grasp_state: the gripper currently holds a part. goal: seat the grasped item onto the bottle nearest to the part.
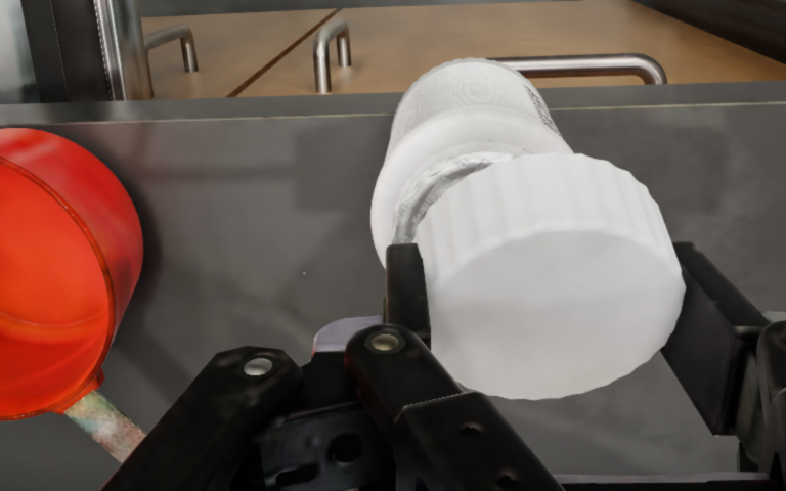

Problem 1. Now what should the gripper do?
Swing the part's back end 22.6 degrees to the near side, pivoting on its leading end. Move the part 10.2 mm left and 0.6 mm to the far side. Then guide it straight on.
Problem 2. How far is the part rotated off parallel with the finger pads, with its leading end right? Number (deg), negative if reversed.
-1.1
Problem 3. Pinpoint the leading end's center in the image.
(534, 252)
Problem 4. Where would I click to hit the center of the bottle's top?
(483, 242)
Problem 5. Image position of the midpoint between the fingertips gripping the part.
(534, 279)
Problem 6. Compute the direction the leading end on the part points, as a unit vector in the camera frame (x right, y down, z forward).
[-0.04, -0.68, 0.73]
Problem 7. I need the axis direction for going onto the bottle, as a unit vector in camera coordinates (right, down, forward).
[0.06, -0.36, 0.93]
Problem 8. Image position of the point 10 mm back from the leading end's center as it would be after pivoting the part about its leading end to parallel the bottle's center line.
(540, 271)
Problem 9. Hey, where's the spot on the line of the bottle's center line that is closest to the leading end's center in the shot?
(486, 264)
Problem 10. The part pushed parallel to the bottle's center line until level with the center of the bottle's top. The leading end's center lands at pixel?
(529, 231)
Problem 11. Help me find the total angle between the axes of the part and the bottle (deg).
22.6
